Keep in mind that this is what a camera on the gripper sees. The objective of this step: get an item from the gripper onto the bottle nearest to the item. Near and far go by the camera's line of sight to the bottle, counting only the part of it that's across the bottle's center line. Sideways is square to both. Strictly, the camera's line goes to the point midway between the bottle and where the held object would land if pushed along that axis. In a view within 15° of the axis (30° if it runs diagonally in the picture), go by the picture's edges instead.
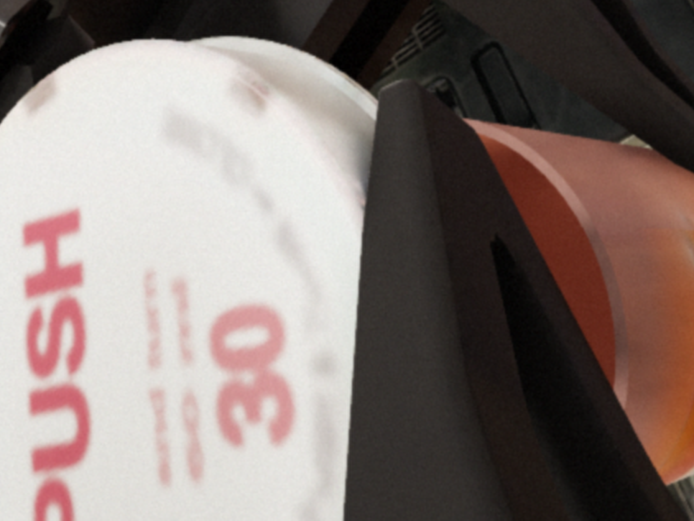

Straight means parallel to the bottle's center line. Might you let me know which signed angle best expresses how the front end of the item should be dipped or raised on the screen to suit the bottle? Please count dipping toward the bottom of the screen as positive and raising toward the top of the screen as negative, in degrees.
+5.8°
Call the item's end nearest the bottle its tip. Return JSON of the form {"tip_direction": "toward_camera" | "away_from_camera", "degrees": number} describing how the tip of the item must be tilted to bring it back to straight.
{"tip_direction": "toward_camera", "degrees": 12.6}
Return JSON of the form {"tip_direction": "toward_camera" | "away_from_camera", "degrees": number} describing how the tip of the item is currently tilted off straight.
{"tip_direction": "away_from_camera", "degrees": 12.6}
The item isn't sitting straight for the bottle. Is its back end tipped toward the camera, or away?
Toward
